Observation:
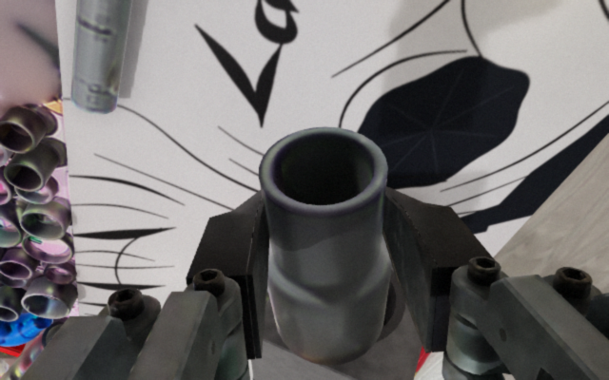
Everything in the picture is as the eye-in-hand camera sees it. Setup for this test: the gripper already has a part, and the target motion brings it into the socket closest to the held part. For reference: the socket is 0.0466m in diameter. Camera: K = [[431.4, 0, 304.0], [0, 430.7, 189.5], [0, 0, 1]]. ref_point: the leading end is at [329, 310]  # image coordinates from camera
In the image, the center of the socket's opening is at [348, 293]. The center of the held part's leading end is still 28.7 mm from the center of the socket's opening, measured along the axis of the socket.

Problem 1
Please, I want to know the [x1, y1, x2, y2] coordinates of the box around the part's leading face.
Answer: [275, 265, 384, 365]
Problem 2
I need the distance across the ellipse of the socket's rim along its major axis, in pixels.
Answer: 96
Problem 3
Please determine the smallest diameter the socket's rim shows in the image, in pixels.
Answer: 80
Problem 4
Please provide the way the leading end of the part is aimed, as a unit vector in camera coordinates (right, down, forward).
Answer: [0.07, 0.69, 0.72]
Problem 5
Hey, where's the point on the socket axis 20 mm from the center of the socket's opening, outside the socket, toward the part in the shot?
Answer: [352, 267]
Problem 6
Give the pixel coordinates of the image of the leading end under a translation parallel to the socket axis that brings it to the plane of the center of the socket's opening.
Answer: [324, 346]
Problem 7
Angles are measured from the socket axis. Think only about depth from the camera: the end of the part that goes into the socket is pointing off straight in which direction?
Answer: Away from the camera
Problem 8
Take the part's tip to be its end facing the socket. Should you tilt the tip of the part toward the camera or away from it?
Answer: toward
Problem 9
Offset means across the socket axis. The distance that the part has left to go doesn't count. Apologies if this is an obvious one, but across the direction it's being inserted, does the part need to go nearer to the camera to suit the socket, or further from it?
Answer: further
